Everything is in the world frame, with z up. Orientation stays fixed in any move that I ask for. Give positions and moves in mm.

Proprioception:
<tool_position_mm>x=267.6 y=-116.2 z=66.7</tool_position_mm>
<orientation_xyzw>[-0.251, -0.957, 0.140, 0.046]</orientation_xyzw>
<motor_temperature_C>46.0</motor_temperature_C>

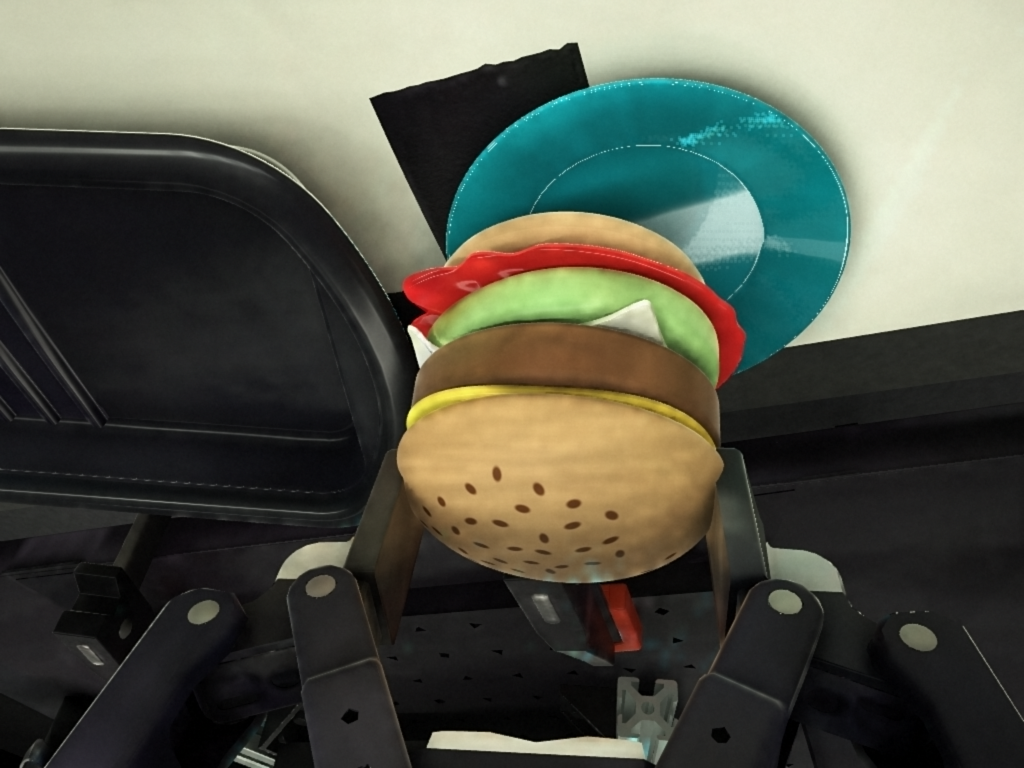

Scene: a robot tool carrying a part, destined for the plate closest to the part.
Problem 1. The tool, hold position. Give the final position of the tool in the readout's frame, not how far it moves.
x=267.6 y=-116.2 z=66.7

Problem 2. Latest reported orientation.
[-0.251, -0.957, 0.140, 0.046]
